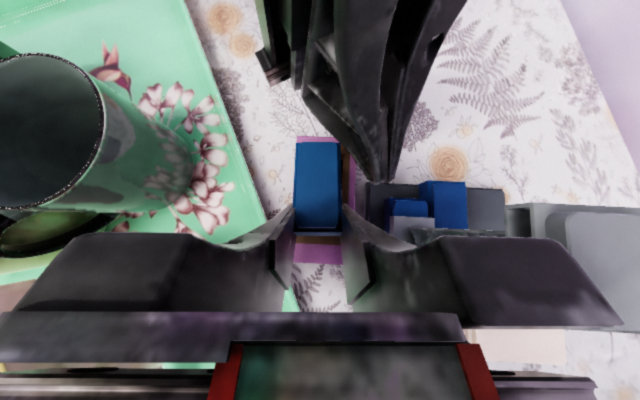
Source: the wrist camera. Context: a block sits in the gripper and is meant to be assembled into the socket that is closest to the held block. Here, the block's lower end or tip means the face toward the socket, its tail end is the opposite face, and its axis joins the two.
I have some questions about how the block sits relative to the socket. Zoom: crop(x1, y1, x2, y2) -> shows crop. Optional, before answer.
crop(280, 100, 440, 260)
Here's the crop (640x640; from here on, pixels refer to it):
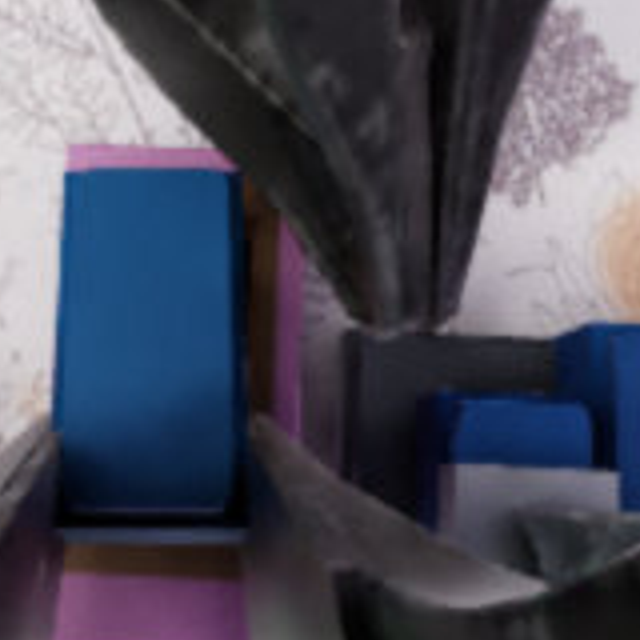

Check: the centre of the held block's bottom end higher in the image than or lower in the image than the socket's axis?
Lower

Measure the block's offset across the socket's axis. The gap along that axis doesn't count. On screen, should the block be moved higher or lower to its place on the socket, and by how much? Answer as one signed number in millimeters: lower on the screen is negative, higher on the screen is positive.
+2.1 mm

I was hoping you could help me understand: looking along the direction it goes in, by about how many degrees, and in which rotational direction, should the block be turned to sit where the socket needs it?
2.3° clockwise

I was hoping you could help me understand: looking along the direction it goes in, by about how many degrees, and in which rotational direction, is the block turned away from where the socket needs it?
2.3° counterclockwise

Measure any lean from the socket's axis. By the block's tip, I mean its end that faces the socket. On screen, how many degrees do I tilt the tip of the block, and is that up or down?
10.3°, up

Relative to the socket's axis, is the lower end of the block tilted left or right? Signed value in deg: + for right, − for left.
0.8
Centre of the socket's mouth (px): [170, 370]
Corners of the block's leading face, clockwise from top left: [76, 224], [234, 223], [240, 544], [62, 543]
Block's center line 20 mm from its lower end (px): [149, 335]
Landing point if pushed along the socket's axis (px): [154, 381]
